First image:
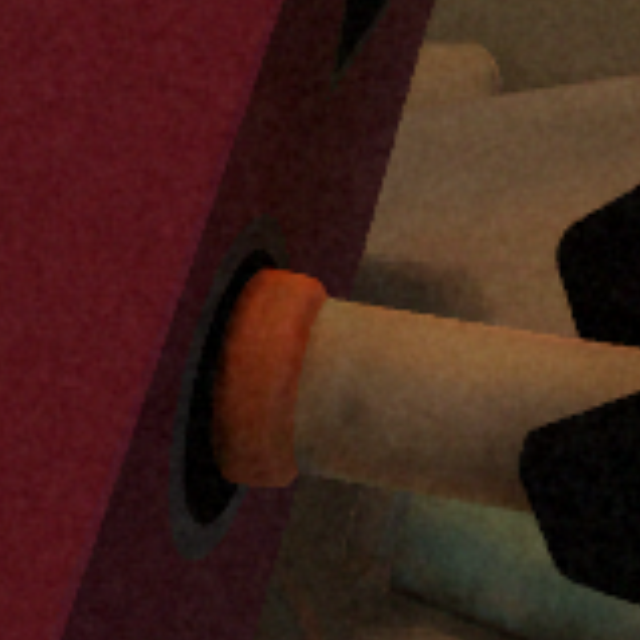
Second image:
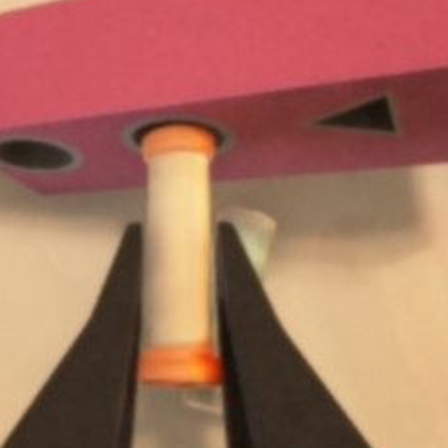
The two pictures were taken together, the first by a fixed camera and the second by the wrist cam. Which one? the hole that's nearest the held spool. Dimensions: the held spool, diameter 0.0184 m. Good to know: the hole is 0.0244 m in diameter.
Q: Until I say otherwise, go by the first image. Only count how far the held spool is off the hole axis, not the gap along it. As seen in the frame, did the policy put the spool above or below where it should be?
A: Above

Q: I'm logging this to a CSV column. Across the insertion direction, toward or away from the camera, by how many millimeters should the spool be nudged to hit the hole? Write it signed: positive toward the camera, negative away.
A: -1.6

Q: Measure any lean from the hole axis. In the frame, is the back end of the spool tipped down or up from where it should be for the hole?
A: up

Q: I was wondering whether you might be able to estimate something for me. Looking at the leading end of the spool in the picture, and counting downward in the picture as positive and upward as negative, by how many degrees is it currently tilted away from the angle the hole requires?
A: +2°
